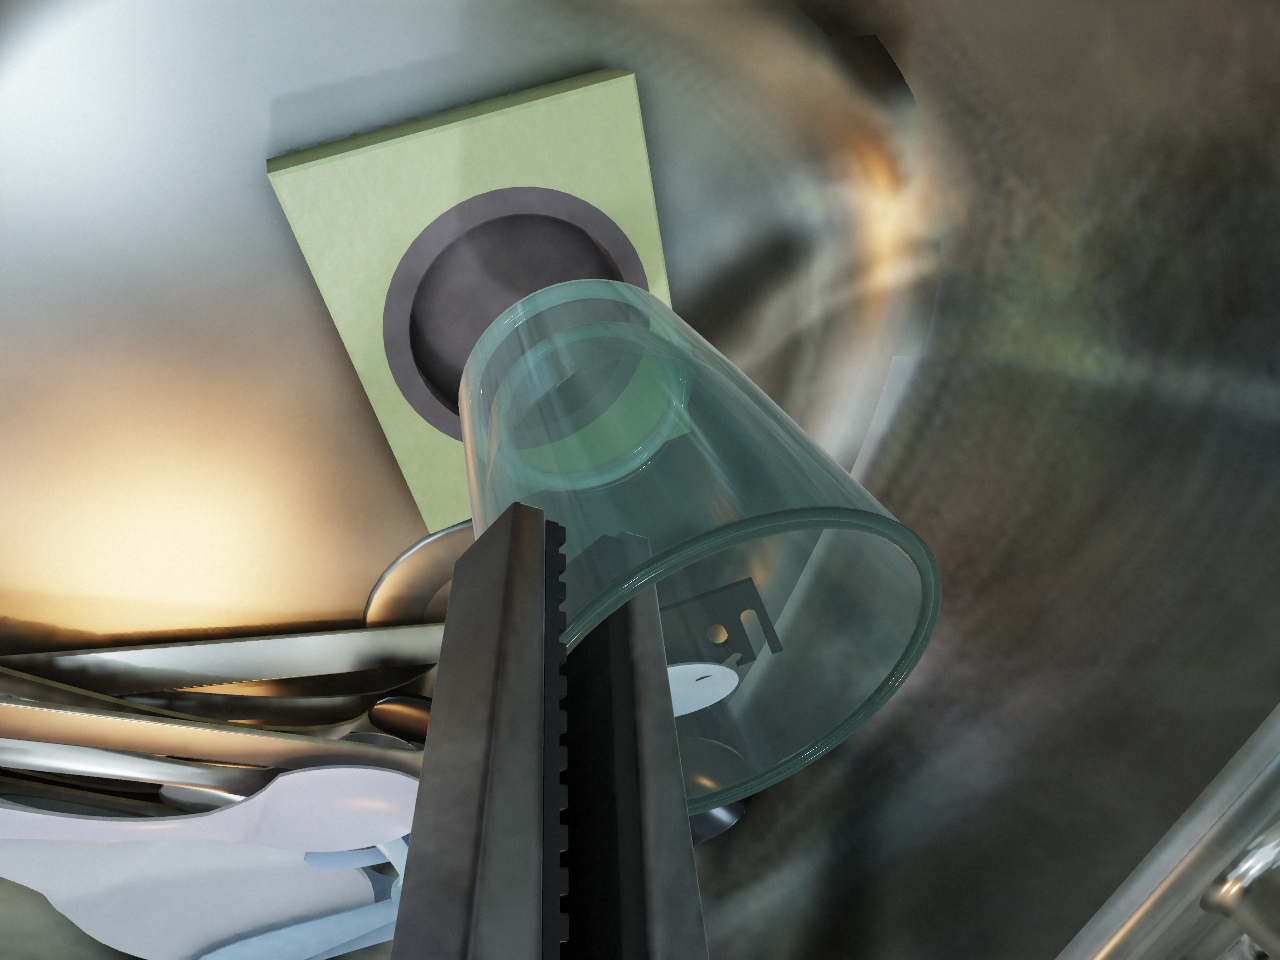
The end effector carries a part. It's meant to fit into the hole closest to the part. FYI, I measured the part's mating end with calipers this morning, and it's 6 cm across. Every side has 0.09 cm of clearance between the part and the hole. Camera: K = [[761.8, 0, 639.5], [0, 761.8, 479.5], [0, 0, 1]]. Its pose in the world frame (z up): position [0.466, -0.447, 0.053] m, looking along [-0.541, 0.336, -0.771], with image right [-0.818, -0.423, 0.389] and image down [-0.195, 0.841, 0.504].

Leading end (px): x=578, y=388
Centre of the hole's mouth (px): x=525, y=330
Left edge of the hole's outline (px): x=410, y=347
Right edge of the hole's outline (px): x=630, y=313
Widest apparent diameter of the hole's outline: 226 px
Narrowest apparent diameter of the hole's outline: 210 px
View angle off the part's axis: 36°
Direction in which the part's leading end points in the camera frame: [-0.33, -0.61, 0.72]
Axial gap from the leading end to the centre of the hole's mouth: 34.4 mm
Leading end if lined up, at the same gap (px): x=564, y=380
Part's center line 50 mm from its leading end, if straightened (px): x=663, y=495
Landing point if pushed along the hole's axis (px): x=538, y=337
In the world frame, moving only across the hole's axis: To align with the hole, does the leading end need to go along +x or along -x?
+x
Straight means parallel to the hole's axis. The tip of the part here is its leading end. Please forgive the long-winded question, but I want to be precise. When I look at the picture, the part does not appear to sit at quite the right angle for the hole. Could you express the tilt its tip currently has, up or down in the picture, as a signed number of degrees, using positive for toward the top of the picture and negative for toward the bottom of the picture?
+6°
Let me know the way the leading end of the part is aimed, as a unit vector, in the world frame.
[0.00, -0.13, -0.99]
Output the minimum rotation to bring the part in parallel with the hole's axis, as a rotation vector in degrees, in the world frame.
[7, 0, 0]
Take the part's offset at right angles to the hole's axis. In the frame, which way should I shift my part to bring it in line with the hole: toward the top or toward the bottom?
top
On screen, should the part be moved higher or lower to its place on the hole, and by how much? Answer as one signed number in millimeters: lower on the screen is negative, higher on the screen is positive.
+2.8 mm
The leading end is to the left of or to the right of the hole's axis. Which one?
Right
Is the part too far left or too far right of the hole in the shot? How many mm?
Right, 3.4 mm
